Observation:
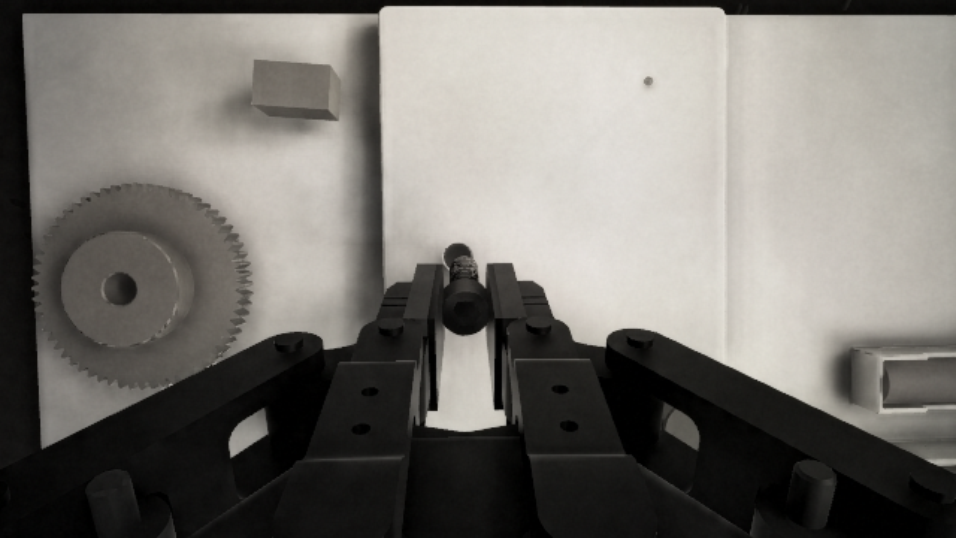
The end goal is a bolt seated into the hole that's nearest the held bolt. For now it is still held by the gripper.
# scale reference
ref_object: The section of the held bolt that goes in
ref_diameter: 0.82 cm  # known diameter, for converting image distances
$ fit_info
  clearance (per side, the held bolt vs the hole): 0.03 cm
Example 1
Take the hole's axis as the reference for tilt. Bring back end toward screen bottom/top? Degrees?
Toward screen top, 22°
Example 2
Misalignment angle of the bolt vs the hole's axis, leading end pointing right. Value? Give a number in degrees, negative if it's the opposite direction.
0
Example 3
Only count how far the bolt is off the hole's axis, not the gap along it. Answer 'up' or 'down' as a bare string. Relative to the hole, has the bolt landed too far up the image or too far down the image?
down
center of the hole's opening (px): (457, 257)
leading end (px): (463, 268)
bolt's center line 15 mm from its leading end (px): (464, 291)
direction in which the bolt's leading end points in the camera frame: [-0.04, -0.41, 0.91]
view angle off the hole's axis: 1 degree
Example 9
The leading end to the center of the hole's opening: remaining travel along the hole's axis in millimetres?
Hard to tell when looking along the axis: probably 0 to 12 mm. A side view would help.
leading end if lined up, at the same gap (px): (458, 258)
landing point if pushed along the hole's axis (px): (463, 267)
